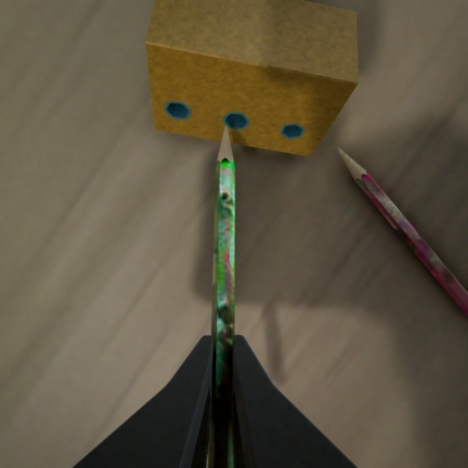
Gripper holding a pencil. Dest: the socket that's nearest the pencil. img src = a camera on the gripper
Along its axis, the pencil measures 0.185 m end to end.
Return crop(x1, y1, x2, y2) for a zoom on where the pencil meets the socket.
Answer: crop(170, 80, 300, 210)
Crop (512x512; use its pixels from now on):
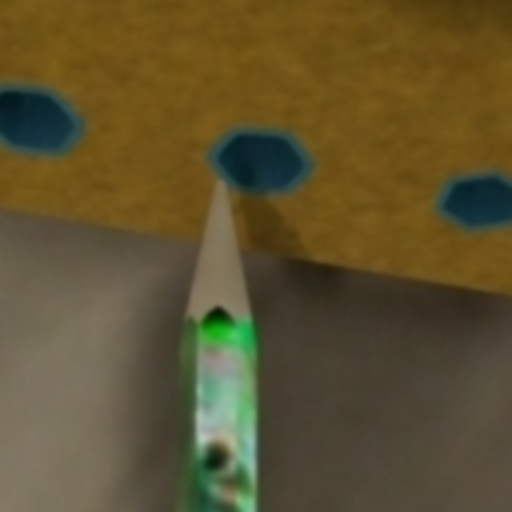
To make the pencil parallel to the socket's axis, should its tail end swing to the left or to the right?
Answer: Left
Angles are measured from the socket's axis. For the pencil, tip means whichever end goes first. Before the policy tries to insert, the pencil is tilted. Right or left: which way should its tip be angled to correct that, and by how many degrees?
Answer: Right, 5 degrees
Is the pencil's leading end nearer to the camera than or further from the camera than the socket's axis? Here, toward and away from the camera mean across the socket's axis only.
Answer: Nearer
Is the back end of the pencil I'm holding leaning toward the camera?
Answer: Yes.
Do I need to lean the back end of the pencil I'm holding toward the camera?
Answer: No.
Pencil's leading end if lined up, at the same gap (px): [254, 210]
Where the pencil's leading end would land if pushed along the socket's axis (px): [227, 133]
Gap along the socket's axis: 6.4 mm
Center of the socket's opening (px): [260, 162]
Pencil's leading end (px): [220, 182]
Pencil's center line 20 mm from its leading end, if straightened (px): [199, 346]
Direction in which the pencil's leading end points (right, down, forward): [0.00, -0.92, 0.39]
